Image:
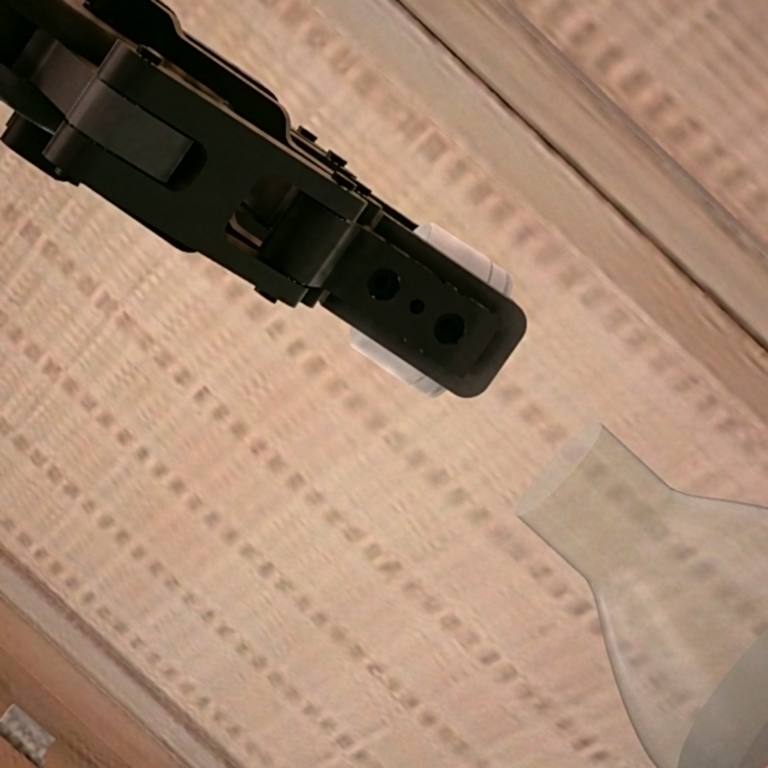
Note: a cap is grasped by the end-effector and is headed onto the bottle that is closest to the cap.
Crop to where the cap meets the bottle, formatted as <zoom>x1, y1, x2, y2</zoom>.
<zoom>360, 240, 720, 600</zoom>
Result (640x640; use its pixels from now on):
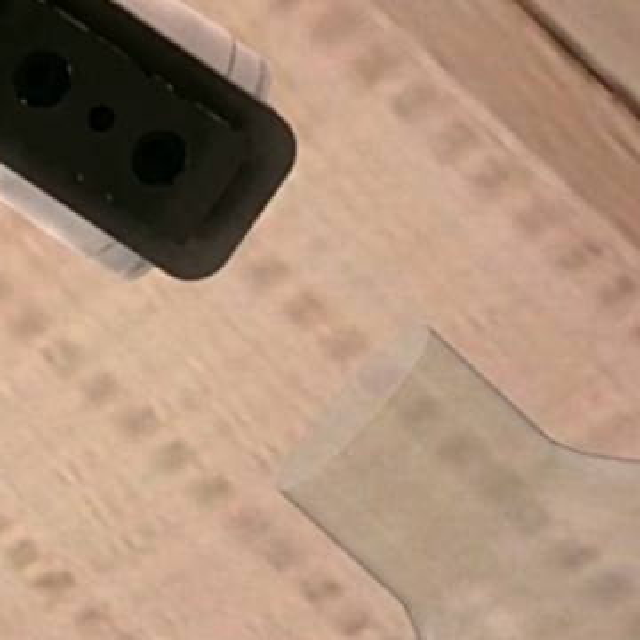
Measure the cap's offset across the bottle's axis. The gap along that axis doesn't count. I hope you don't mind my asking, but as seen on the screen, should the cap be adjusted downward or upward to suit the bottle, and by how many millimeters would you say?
Downward, 7.9 mm
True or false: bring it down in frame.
True
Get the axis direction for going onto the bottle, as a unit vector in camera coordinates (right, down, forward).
[0.73, 0.67, 0.11]
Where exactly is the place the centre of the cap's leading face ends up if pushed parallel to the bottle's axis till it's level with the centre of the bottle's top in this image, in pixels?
(388, 349)
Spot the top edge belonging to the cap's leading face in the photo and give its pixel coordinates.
(269, 63)
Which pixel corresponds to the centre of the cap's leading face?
(195, 171)
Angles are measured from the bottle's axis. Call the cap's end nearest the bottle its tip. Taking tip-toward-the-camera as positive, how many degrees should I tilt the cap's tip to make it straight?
6.2 degrees
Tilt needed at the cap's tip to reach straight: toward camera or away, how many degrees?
Toward, 6.2°
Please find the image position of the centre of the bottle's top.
(352, 407)
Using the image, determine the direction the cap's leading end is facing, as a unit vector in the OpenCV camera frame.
[0.82, 0.54, 0.21]
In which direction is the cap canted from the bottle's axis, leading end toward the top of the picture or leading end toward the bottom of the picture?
up
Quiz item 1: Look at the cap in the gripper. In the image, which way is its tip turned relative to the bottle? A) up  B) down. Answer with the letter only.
A
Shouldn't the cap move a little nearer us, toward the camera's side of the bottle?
Yes
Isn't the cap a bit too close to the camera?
No
